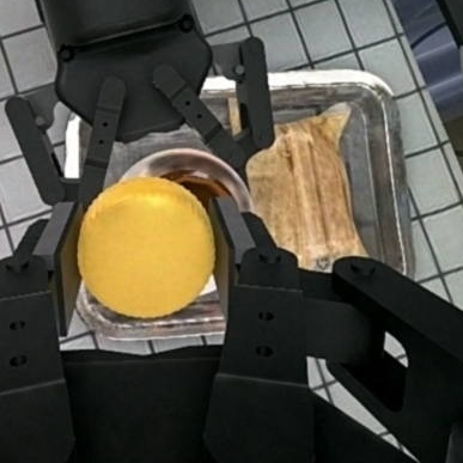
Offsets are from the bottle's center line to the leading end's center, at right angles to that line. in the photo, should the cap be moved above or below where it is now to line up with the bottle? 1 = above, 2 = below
1
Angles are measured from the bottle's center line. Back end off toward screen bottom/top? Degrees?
Toward screen bottom, 22.1°
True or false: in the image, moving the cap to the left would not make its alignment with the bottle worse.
False
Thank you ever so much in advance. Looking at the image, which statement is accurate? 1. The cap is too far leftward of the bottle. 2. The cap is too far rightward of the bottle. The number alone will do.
1
